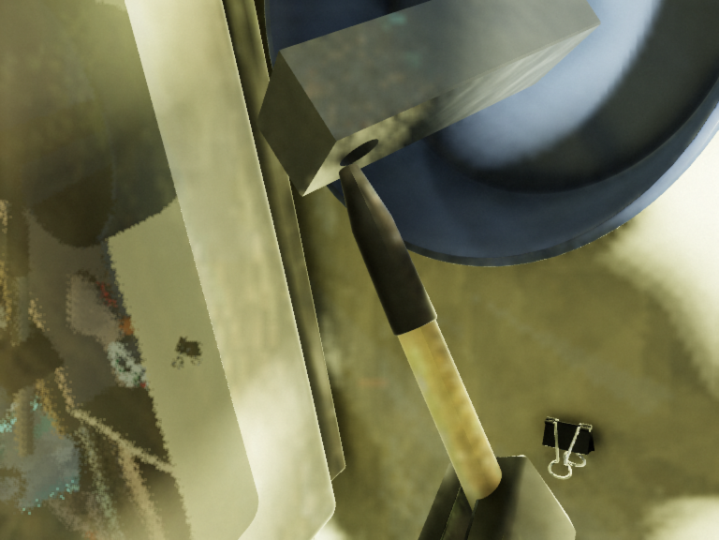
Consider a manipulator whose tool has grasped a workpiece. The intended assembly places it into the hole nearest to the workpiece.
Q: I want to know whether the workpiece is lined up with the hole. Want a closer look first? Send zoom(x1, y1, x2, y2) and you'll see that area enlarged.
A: zoom(270, 90, 520, 340)
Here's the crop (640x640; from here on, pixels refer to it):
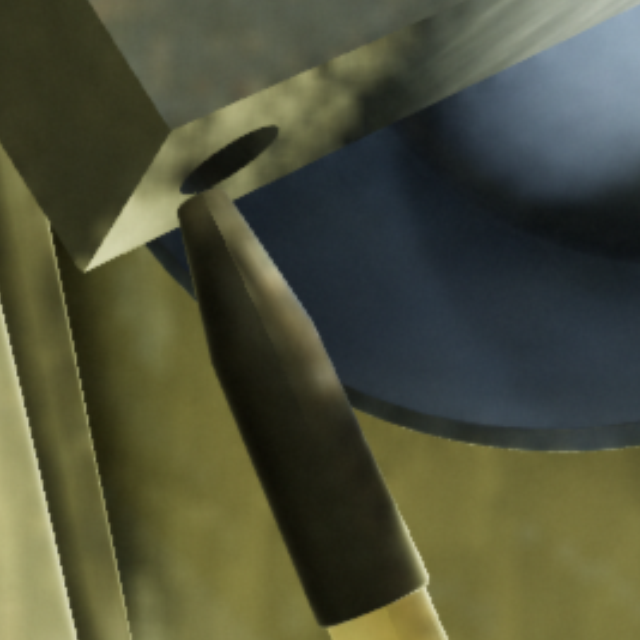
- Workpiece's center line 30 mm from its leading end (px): (354, 557)
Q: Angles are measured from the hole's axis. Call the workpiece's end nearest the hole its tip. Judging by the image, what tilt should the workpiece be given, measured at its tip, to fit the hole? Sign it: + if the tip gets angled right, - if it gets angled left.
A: -9°
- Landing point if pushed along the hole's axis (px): (189, 182)
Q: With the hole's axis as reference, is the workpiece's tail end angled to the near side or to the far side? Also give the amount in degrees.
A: Near side, 2°
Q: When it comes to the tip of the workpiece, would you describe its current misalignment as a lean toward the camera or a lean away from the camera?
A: Away
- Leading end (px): (199, 198)
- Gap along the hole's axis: 0.0015 m
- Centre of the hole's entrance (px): (229, 160)
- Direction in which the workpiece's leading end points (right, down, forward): [-0.39, -0.92, 0.07]
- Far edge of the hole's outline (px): (236, 172)
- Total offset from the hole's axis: 0.0037 m
